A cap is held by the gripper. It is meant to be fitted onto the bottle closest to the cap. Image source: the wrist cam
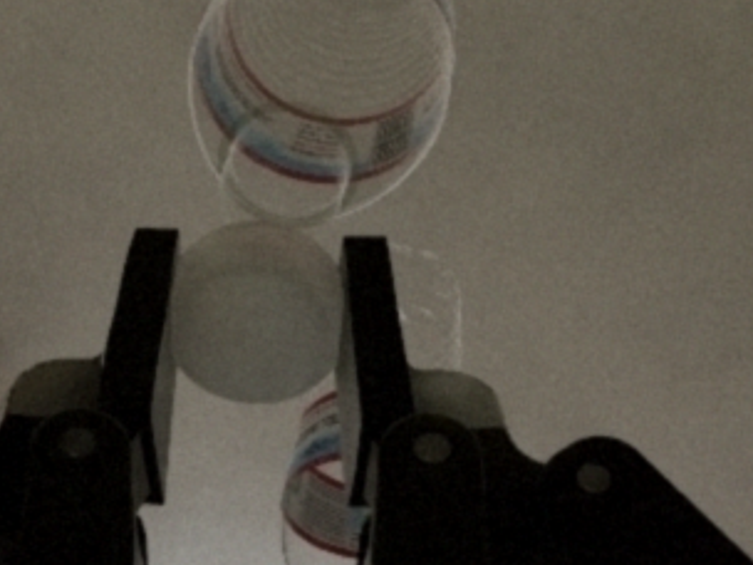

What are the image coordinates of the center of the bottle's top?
(279, 195)

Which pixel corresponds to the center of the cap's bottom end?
(256, 300)

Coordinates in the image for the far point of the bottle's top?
(264, 242)

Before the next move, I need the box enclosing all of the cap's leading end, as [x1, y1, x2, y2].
[168, 219, 344, 373]

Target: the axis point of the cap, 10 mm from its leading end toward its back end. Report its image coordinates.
(256, 329)

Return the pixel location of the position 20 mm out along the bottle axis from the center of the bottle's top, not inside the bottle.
(258, 260)

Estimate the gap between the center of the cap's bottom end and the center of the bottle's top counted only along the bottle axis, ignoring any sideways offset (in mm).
22.9 mm

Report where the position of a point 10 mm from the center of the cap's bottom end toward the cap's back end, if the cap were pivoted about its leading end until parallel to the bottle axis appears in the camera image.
(244, 340)

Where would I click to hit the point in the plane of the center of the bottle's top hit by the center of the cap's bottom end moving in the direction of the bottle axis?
(280, 222)

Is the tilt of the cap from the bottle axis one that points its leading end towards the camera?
no

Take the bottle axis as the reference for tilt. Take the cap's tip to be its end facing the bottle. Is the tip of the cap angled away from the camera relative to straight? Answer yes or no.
yes

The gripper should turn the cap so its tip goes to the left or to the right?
So the tip goes to the right.

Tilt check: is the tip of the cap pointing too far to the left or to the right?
left

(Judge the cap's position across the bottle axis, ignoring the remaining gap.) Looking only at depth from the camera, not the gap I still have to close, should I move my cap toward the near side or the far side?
Toward the near side.

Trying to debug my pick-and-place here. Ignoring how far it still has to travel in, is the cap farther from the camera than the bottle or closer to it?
Farther
